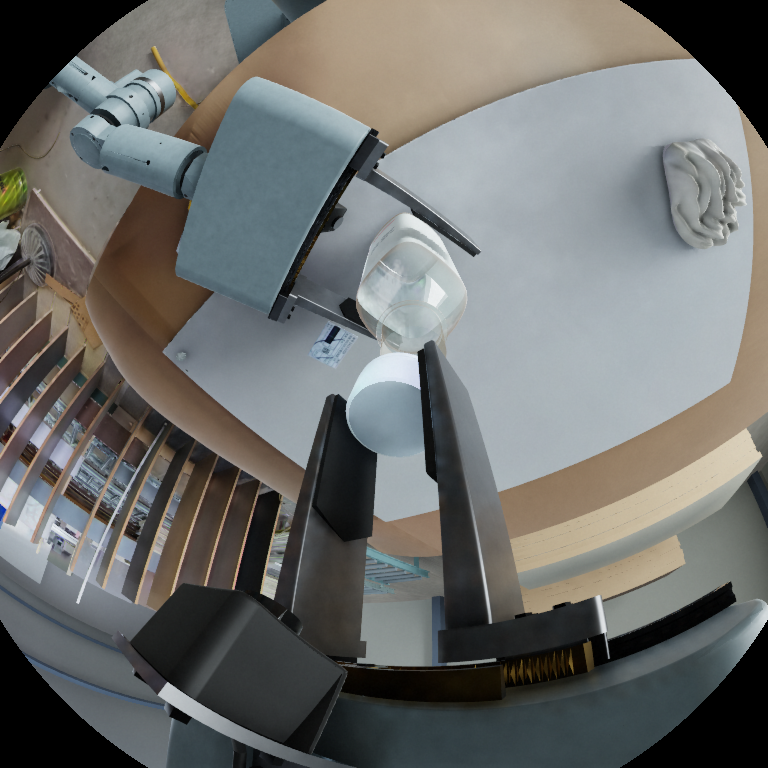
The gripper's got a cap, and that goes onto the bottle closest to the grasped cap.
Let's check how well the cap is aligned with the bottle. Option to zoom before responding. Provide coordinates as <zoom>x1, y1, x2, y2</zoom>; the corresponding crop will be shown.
<zoom>290, 240, 500, 450</zoom>
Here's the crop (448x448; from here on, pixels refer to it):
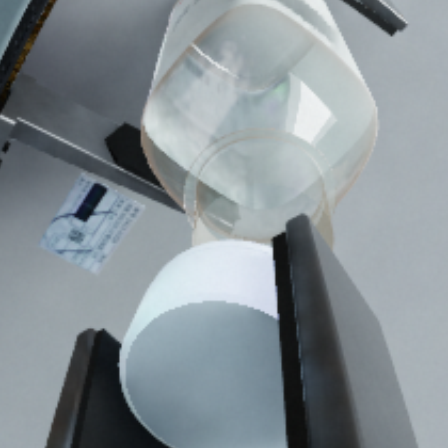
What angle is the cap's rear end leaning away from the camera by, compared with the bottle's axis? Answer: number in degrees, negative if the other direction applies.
-13
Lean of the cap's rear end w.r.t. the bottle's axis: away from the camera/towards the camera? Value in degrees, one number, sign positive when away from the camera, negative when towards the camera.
-13
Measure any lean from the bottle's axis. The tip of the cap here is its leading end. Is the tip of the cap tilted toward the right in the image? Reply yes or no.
yes
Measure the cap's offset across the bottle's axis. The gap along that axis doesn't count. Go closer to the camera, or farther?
Farther.
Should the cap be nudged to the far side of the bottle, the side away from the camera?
Yes
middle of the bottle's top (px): (263, 244)
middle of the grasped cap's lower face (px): (236, 327)
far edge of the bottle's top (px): (264, 298)
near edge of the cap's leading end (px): (235, 239)
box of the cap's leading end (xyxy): [144, 240, 331, 402]
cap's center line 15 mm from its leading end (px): (226, 370)
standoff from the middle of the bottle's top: 28.9 mm
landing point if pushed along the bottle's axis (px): (236, 240)
